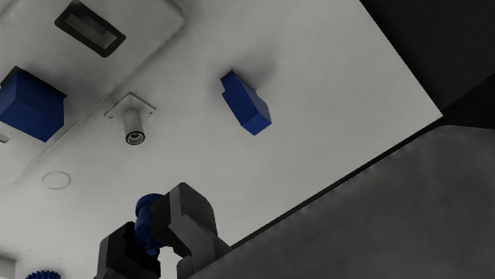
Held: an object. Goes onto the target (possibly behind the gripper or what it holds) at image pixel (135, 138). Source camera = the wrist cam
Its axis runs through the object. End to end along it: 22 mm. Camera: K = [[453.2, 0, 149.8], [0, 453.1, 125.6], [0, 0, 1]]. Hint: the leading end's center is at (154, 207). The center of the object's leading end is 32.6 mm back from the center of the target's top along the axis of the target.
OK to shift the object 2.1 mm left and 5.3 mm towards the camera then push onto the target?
Not yet. Swing the object's tail end 10 degrees right and 14 degrees away from the camera, pivoting on its leading end. Then make that move, and guide it straight on.
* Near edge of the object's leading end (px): (152, 192)
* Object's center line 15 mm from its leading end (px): (153, 236)
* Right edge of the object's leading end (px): (174, 205)
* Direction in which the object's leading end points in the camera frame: [0.04, -0.53, 0.85]
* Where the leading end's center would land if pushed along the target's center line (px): (141, 146)
